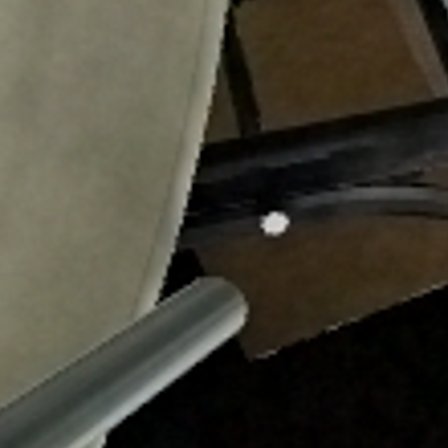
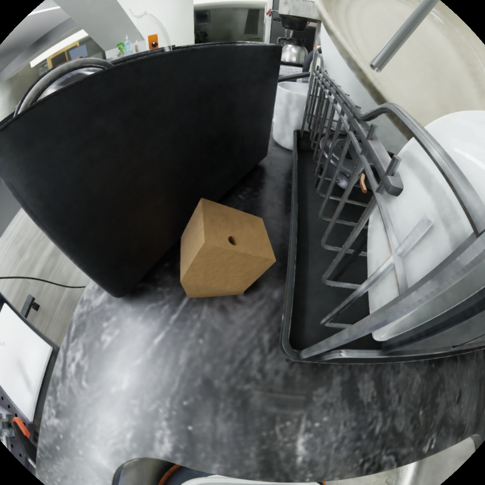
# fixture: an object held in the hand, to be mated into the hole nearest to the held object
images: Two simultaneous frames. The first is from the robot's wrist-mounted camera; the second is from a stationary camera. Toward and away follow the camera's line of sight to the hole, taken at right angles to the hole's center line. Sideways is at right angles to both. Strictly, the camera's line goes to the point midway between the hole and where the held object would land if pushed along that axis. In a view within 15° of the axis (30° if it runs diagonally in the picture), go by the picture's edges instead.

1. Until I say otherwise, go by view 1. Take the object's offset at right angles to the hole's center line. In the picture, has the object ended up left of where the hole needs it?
Yes
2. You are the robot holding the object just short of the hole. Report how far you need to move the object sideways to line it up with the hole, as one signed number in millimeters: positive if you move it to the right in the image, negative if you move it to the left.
+1.7 mm
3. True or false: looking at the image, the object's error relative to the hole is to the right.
False
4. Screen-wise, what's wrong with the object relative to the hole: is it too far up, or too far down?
It's too far up on the screen.
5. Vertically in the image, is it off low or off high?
High
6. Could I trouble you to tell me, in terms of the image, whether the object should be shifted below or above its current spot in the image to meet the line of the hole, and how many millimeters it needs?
Below, 2.1 mm
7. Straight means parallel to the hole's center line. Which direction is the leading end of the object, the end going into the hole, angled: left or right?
right
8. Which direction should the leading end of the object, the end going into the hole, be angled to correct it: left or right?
left
